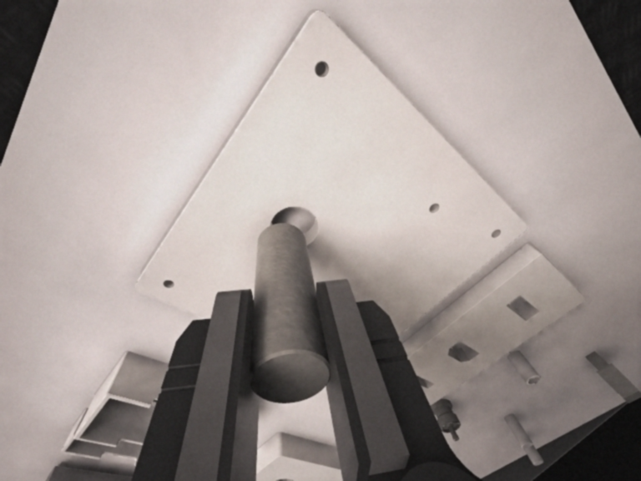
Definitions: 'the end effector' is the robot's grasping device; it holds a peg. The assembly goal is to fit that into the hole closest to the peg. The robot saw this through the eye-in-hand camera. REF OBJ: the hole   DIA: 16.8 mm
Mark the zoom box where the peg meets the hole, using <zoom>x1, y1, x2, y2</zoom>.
<zoom>150, 160, 430, 440</zoom>
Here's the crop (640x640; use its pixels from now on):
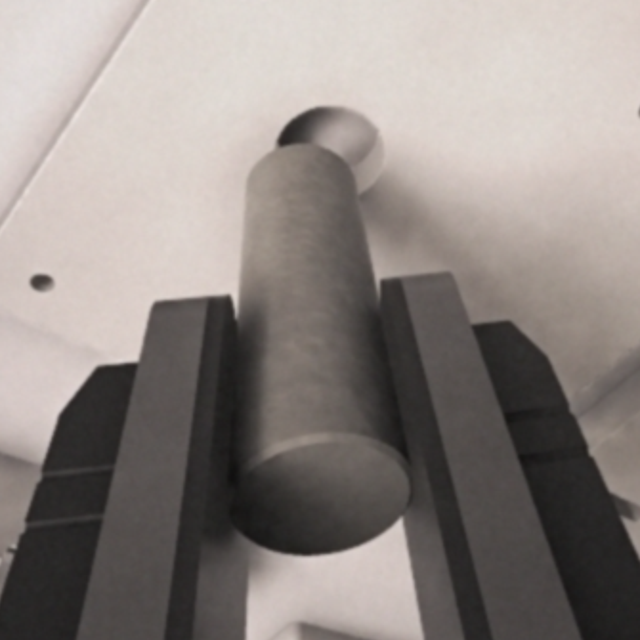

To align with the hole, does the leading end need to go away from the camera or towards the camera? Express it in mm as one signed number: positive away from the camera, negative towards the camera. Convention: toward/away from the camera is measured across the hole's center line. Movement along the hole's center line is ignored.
0.5

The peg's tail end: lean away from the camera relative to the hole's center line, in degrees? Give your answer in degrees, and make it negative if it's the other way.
-1

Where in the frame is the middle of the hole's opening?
(330, 156)

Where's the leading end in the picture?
(301, 191)

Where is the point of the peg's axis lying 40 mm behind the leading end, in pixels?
(316, 415)

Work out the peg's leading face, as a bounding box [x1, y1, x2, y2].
[245, 142, 356, 236]

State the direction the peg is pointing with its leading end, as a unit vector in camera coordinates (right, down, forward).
[-0.14, -0.51, 0.85]

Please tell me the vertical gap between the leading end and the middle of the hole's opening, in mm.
10.1 mm

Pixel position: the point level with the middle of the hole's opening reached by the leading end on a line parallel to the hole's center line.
(299, 155)

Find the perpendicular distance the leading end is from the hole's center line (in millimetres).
4.6 mm
